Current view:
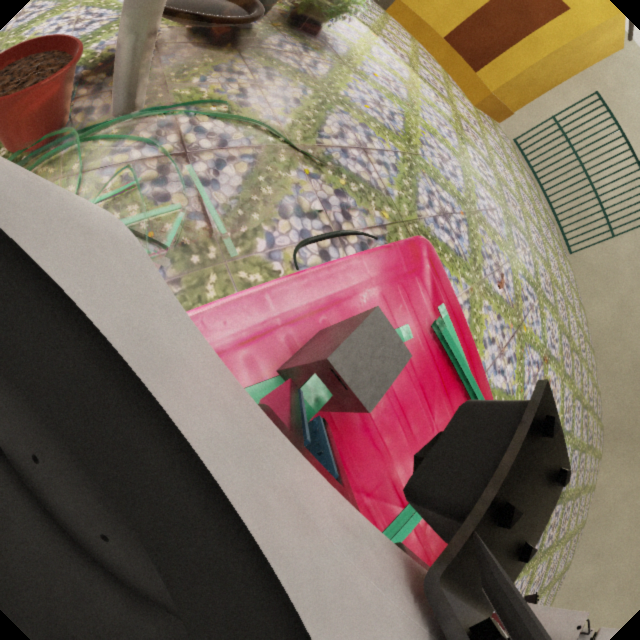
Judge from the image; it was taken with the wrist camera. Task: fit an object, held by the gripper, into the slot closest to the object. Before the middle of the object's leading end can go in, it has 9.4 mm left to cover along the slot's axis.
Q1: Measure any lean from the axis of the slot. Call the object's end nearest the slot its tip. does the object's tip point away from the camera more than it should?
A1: yes
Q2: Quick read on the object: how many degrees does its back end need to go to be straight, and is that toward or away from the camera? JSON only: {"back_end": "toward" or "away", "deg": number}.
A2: {"back_end": "away", "deg": 4}
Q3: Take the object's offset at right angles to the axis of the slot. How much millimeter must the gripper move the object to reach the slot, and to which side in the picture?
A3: 4.0 mm to the right
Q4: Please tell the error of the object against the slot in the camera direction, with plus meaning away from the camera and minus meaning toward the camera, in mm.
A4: -2.0 mm
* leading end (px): [323, 384]
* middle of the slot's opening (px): [338, 378]
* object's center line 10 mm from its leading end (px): [312, 397]
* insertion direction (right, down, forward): [0.63, -0.56, 0.54]
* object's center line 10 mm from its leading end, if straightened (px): [311, 397]
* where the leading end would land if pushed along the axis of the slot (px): [334, 372]
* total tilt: 4°
